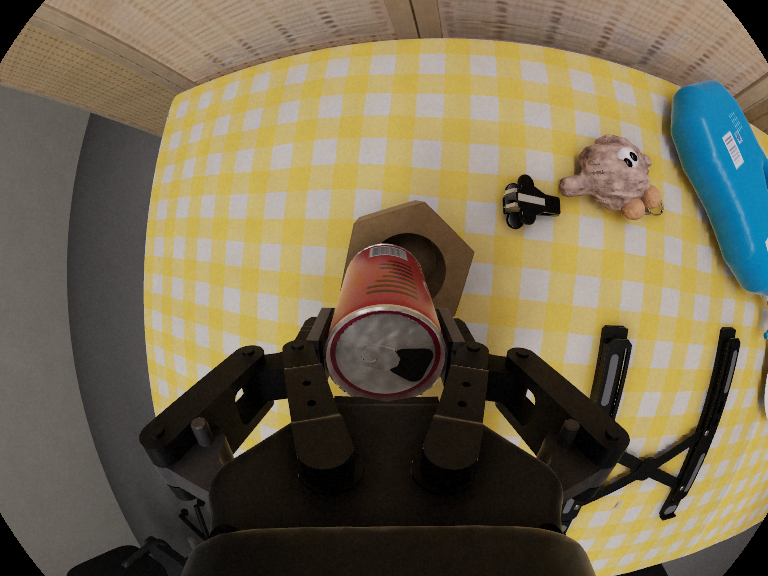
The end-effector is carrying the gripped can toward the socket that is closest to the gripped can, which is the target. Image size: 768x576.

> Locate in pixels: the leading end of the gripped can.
(384, 280)
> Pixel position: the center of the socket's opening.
(407, 272)
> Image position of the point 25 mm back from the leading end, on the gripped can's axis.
(384, 297)
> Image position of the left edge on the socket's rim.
(368, 279)
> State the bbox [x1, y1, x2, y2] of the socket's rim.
[367, 233, 445, 308]
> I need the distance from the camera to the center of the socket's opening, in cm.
20.5 cm
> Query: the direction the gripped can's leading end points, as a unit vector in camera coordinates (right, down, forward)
[0.00, -0.41, 0.91]
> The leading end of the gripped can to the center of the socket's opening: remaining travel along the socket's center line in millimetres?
Can't tell exactly at this size: roughly 0 to 11 mm. A closer look would settle it.
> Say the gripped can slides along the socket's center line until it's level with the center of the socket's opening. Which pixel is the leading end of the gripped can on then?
(384, 277)
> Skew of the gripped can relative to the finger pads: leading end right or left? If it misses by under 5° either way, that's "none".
none
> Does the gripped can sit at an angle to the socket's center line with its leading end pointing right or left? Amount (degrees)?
2° right
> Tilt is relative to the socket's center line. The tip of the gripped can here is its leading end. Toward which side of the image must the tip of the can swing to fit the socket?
Left
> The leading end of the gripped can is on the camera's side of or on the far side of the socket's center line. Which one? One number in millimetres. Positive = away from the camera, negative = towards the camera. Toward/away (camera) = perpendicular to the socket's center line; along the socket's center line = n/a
1
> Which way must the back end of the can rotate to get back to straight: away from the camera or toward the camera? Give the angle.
Toward the camera, 6°
